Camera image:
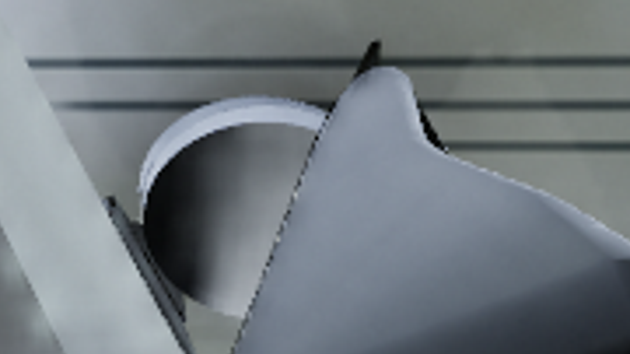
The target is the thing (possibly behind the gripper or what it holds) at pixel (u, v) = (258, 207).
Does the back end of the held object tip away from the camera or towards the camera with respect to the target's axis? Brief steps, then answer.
If it were straight, the held object would be seen about 41° from end-on
It's seen about 36° from end-on
Its back end leans 41 - 36 = 5° towards the camera, so its leading end points away from the camera
So: towards
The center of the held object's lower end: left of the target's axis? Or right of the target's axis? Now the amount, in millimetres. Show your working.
Leading end at (266, 201), target at (258, 207)
Gap along the axis ≈ 2.0 mm
Pushed straight on, it lands at (266, 185)
Its miss has a component of 7.1 px right
Scale that way ≈ 12.19 px/mm
Offset = 7.1 / 12.19 = 0.6 mm
So: right, 0.6 mm
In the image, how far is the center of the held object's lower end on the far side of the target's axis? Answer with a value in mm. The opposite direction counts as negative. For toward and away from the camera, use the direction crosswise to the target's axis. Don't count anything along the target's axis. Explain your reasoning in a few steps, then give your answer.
Leading end at (266, 201), target at (258, 207)
Gap along the axis ≈ 2.0 mm
Pushed straight on, it lands at (266, 185)
Its miss has a component of 22.5 px towards the camera
Scale that way ≈ 9.22 px/mm
Offset = 22.5 / 9.22 = 2.4 mm
So: -2.4
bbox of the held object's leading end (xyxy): [144, 99, 388, 296]
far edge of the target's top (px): (256, 296)
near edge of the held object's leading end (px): (268, 98)
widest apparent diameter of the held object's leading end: 244 px
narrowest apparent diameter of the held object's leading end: 197 px
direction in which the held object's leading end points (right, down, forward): [0.07, -0.56, 0.83]
